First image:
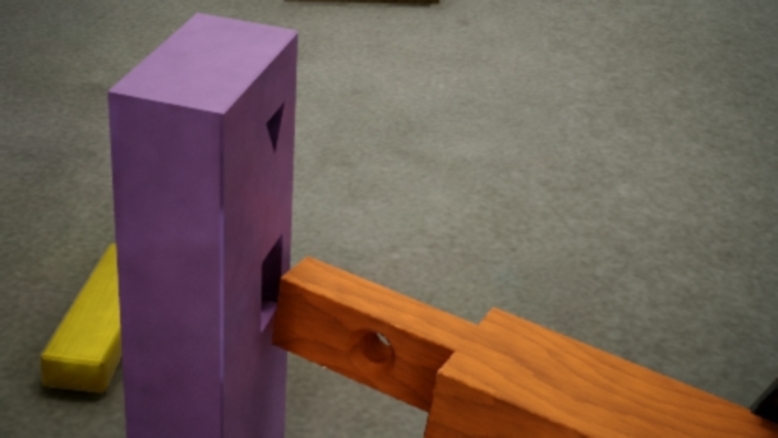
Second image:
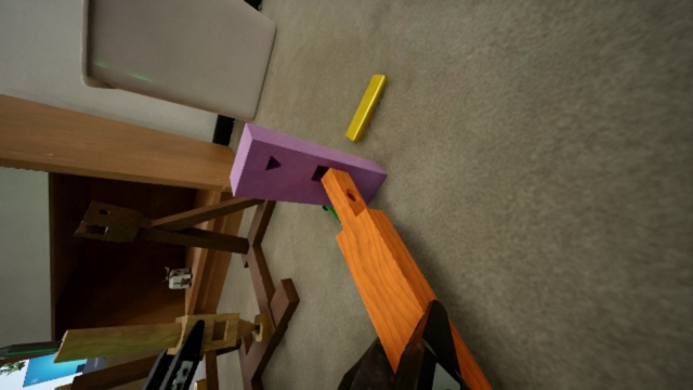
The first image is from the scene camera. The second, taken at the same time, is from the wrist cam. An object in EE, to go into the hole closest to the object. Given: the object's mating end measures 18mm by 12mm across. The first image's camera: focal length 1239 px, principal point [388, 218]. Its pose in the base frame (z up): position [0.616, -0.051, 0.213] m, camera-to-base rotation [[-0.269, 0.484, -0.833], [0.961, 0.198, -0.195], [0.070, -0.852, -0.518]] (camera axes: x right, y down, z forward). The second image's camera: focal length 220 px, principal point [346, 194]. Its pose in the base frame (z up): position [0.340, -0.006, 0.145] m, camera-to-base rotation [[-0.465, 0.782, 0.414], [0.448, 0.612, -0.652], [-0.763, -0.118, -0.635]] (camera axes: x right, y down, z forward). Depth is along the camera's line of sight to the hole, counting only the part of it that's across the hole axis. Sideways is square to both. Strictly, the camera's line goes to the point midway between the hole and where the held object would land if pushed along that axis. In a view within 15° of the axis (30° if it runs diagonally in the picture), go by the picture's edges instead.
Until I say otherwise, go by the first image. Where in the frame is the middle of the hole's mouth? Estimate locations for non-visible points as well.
[271, 283]
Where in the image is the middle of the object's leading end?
[289, 299]
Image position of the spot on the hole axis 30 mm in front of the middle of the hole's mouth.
[402, 312]
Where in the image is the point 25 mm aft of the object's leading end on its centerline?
[387, 341]
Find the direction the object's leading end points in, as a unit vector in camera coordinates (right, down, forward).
[-0.88, -0.34, 0.32]
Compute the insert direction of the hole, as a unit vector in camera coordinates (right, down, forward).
[-0.96, -0.20, 0.19]
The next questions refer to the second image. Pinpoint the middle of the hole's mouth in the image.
[325, 175]
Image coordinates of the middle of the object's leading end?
[334, 175]
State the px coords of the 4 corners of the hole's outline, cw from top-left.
[318, 164], [339, 170], [331, 184], [310, 180]
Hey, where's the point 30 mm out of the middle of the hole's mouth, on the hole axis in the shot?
[343, 200]
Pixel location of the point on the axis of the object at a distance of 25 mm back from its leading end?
[348, 202]
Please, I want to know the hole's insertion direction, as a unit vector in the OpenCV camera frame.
[-0.45, -0.61, 0.65]
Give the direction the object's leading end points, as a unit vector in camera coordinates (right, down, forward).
[-0.40, -0.76, 0.52]
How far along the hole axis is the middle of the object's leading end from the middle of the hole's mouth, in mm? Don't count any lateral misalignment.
3.3 mm
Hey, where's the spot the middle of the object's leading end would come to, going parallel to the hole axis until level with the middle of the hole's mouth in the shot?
[332, 173]
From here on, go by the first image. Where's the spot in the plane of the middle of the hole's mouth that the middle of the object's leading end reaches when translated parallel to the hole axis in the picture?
[275, 296]
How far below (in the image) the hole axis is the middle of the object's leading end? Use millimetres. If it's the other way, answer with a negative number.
2.7
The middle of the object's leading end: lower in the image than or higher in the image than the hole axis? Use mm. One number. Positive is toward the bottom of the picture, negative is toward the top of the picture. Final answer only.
2.7
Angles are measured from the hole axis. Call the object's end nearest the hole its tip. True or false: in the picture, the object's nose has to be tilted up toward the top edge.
False
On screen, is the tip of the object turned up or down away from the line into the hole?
up
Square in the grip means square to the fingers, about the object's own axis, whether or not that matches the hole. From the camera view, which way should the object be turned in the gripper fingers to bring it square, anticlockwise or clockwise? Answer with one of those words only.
anticlockwise
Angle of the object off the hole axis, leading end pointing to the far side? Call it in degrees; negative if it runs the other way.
7
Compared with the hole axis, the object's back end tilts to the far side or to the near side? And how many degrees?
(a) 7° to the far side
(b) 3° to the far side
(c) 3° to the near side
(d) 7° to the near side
d
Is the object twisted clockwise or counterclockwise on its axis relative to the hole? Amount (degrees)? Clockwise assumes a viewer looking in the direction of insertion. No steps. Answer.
Clockwise, 4°
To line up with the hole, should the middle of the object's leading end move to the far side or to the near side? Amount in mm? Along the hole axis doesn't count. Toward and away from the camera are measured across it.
Near side, 5.2 mm
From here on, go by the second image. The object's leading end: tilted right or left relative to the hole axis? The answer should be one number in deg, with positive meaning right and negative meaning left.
7
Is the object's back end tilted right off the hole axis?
No
